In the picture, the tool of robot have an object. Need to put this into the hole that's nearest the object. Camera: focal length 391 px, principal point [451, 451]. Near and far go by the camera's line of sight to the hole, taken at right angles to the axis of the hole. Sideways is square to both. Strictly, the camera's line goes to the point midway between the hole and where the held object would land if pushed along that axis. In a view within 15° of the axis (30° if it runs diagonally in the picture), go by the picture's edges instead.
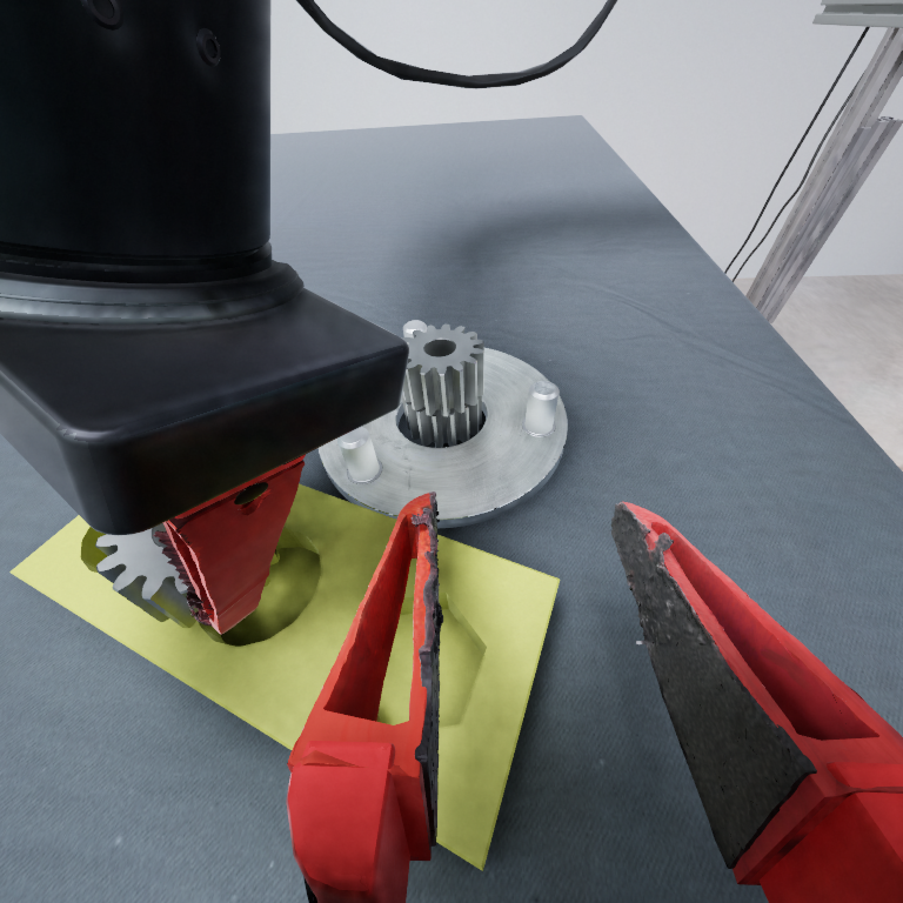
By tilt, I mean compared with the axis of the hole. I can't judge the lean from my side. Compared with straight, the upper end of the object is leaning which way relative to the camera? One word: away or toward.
toward

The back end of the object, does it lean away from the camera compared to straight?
No

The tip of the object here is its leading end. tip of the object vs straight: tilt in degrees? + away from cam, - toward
+8.1°

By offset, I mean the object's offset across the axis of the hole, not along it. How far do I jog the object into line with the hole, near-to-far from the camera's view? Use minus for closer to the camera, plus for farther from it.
-10.9 mm

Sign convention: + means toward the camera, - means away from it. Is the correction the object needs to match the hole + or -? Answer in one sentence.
The correction is +.
